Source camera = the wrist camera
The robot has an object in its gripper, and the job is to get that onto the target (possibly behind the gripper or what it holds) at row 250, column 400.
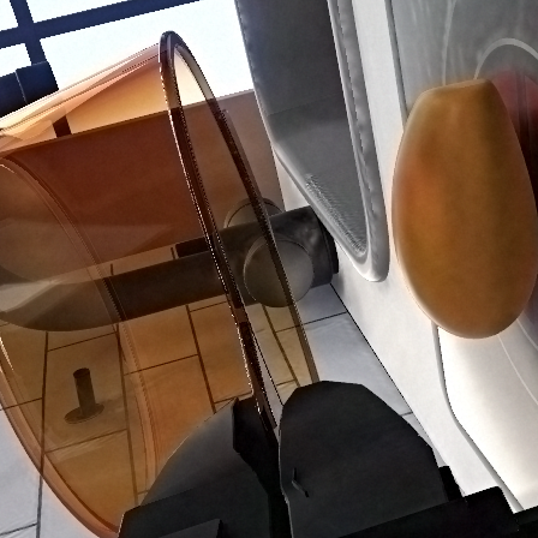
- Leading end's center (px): (266, 276)
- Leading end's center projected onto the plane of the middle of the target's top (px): (402, 239)
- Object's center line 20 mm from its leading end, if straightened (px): (155, 307)
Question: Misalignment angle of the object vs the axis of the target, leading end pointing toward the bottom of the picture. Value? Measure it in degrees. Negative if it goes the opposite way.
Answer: -4
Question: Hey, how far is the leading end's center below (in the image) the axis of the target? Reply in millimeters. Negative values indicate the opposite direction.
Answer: -2
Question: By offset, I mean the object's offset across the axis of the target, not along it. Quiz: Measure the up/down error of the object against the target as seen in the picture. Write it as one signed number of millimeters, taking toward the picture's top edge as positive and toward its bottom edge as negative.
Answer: +2 mm
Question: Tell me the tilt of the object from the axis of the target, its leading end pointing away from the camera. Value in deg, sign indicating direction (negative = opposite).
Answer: -10
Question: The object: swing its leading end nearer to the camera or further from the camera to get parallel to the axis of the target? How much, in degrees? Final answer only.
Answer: 10 degrees further
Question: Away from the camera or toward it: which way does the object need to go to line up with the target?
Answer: away
